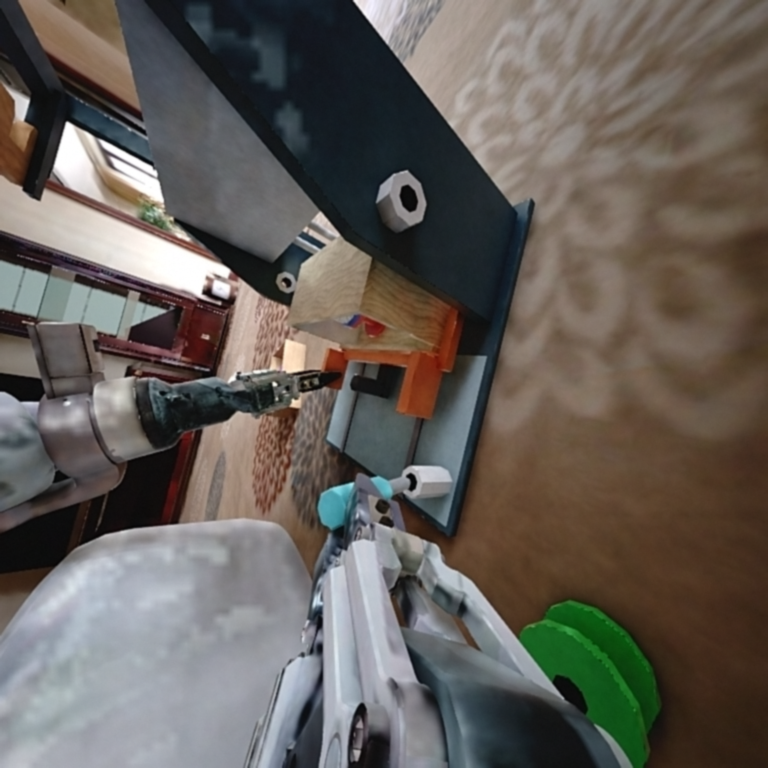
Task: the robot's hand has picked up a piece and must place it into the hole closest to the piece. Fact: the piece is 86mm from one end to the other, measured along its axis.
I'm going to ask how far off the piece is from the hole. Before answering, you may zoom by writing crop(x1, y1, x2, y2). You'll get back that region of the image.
crop(340, 430, 440, 530)
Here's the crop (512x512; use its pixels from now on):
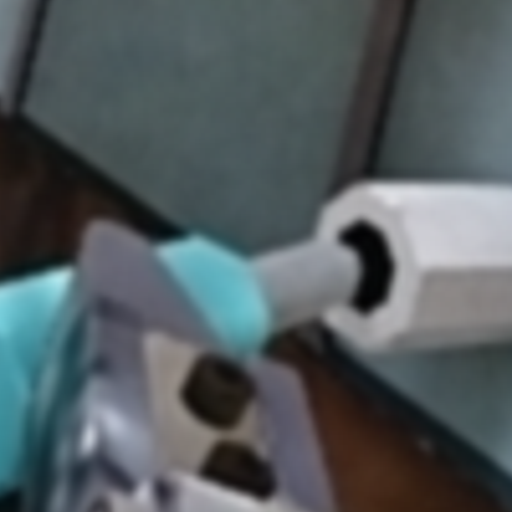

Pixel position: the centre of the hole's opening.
[362, 266]

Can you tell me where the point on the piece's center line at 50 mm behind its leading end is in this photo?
[162, 331]

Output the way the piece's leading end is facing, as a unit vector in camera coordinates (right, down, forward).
[0.50, 0.18, 0.85]

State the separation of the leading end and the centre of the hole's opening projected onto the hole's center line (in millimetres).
5.2 mm

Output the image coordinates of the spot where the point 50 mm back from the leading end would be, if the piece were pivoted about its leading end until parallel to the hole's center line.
[56, 275]

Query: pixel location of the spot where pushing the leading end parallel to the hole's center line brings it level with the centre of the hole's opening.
[370, 267]

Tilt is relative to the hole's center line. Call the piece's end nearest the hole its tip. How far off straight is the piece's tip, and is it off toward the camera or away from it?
21°, away from the camera

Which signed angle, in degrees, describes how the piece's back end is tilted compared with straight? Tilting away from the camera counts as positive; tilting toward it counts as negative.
-21°

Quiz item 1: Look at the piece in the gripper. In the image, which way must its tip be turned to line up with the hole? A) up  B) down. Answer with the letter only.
B

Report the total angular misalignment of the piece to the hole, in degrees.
22°
